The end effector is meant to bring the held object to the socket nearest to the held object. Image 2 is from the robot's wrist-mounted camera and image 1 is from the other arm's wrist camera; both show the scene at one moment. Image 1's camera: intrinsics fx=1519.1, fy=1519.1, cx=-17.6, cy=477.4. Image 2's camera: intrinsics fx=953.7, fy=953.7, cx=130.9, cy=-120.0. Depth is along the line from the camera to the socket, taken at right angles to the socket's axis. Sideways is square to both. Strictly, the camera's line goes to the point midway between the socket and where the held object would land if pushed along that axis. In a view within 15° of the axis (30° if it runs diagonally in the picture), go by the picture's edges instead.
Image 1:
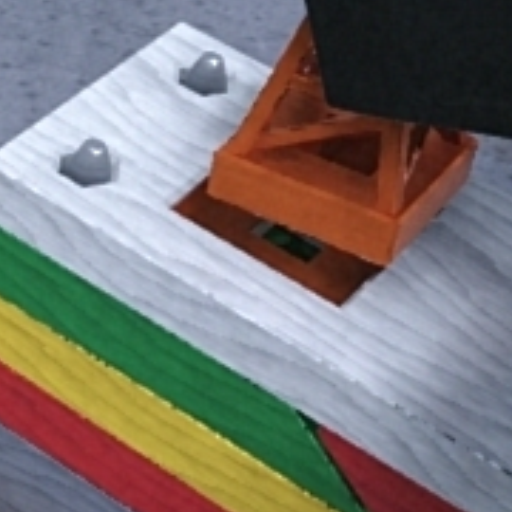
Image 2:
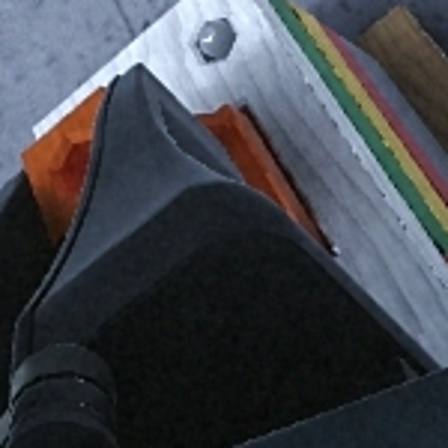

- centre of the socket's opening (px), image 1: (303, 206)
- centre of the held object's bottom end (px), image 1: (337, 190)
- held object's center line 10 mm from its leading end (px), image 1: (351, 133)
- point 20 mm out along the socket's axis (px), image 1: (341, 99)
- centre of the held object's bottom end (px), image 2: (221, 235)
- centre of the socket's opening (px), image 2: (219, 223)
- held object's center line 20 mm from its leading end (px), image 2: (157, 203)
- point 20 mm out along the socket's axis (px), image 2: (158, 207)
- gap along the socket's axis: 4.6 mm
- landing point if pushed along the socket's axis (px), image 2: (234, 238)
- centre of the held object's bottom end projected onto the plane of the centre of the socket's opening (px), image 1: (328, 214)
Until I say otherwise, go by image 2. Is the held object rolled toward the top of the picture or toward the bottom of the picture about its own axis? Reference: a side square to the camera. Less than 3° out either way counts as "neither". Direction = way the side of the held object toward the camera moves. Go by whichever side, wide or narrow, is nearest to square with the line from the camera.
down
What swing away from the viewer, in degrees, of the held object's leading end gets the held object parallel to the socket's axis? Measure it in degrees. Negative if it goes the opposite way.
3
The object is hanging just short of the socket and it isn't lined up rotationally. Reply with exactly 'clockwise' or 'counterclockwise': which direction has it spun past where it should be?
counterclockwise
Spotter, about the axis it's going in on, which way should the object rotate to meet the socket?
Clockwise
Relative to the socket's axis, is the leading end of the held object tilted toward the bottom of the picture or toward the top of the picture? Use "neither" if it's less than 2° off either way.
down
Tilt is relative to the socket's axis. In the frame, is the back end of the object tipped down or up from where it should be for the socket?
up
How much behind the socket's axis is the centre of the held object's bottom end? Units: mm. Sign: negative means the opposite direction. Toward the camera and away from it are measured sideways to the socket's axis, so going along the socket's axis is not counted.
-3.6
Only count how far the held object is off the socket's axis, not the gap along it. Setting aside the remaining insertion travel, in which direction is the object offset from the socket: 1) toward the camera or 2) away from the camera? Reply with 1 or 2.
1
